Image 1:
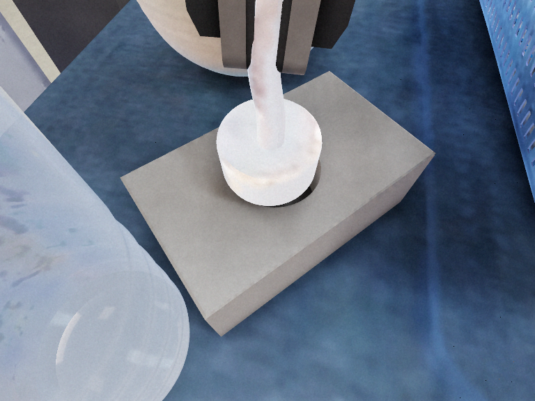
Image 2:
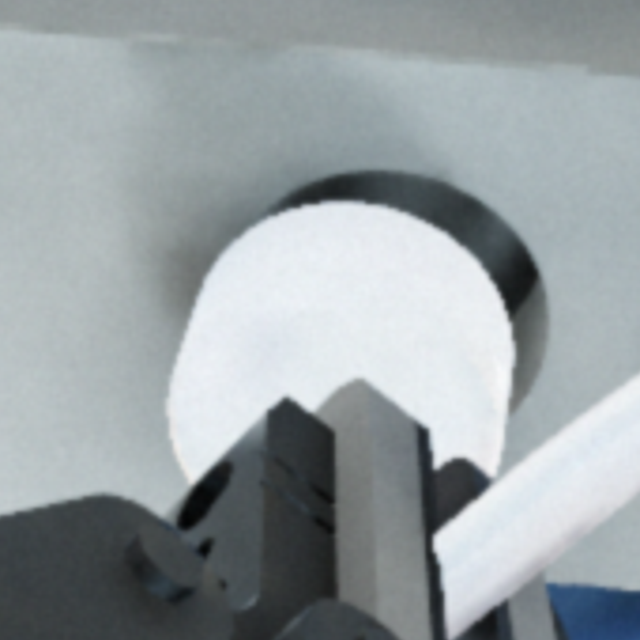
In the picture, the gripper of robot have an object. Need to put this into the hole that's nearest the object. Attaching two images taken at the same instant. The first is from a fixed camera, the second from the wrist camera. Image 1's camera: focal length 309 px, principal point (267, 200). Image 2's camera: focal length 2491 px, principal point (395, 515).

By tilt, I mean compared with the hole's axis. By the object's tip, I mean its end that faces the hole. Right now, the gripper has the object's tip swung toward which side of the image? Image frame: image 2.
Right
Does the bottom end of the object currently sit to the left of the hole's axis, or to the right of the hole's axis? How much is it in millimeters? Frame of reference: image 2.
2.5 mm left
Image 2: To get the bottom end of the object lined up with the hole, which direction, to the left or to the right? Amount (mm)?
2.5 mm right
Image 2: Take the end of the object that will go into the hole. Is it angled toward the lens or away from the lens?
Toward the lens
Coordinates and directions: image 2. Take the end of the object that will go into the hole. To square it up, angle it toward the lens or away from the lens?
Away from the lens
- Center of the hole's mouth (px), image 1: (274, 166)
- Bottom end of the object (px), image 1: (268, 166)
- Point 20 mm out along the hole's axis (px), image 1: (275, 125)
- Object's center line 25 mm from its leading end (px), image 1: (269, 116)
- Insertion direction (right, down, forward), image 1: [0.00, 0.51, 0.86]
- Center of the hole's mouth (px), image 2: (382, 323)
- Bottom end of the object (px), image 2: (355, 335)
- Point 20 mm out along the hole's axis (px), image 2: (370, 429)
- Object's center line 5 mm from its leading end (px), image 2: (348, 364)
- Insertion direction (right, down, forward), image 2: [0.05, -0.54, 0.84]
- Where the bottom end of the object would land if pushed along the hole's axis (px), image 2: (356, 323)
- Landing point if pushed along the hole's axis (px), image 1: (268, 170)
